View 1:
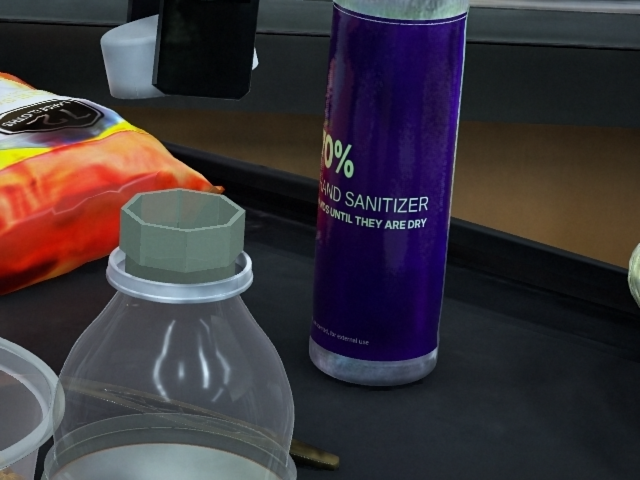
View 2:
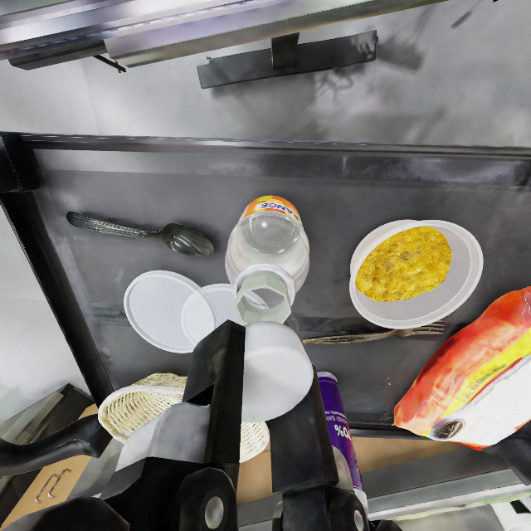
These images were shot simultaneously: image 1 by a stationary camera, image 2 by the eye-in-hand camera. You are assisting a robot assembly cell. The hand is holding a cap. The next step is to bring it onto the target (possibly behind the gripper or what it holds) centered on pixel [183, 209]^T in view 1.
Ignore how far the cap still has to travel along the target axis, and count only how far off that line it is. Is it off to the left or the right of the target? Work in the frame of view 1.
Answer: left

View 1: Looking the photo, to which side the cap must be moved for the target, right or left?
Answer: Right

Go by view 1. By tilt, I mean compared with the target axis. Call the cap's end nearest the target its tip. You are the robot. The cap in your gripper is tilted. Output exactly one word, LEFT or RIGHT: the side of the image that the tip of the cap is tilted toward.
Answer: RIGHT

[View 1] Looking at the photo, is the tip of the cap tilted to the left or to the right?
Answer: To the right.

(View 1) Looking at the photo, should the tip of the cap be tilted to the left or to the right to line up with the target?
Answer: To the left.

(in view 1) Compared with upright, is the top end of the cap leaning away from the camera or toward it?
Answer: away

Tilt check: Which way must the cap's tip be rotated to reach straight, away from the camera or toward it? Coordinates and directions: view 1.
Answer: The tip must be rotated 7° away from the camera.

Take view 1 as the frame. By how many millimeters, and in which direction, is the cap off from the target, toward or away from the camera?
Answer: 1 mm toward the camera

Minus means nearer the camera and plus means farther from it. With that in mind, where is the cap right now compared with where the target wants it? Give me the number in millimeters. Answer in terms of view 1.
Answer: -1 mm
